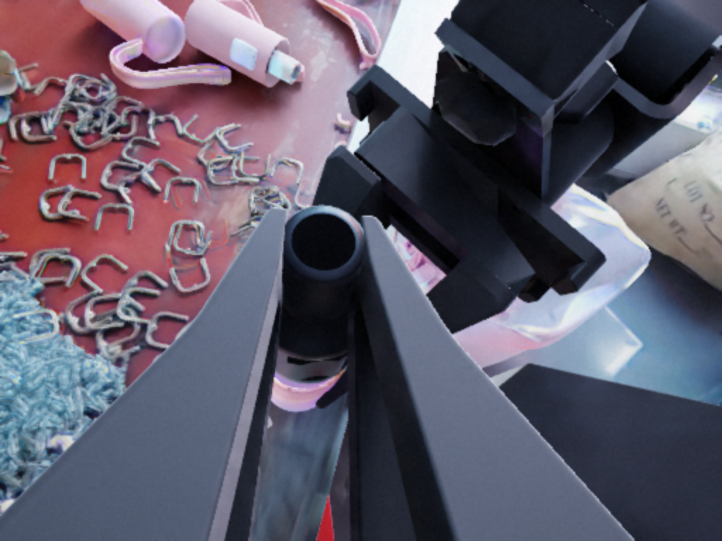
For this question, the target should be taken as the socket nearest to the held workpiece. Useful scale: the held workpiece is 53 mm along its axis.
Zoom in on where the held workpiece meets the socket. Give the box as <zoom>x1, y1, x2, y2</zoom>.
<zoom>150, 160, 450, 460</zoom>
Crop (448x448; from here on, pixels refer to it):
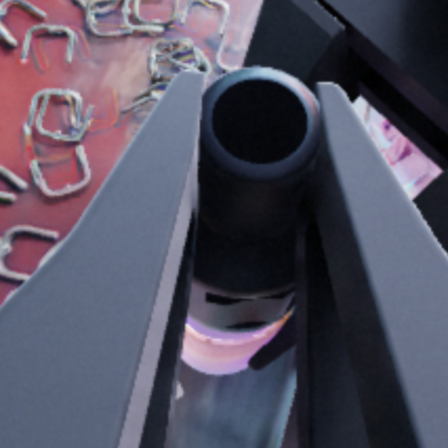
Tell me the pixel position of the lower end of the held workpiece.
(237, 257)
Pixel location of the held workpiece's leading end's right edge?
(312, 260)
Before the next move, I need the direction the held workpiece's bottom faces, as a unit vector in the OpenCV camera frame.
[-0.15, 0.41, 0.90]
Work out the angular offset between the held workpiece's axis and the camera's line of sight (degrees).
16
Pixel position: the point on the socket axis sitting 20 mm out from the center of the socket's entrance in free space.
(236, 253)
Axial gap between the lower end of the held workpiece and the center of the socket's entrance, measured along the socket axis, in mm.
Unclear from nearly end-on: about 23 to 39 mm. A side view would settle it.
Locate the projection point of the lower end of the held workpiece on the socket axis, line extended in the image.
(239, 236)
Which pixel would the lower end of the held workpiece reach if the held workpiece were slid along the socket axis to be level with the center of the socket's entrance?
(229, 294)
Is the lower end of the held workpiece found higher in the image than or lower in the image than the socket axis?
Lower
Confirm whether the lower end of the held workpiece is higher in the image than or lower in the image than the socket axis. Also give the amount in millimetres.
4 mm lower
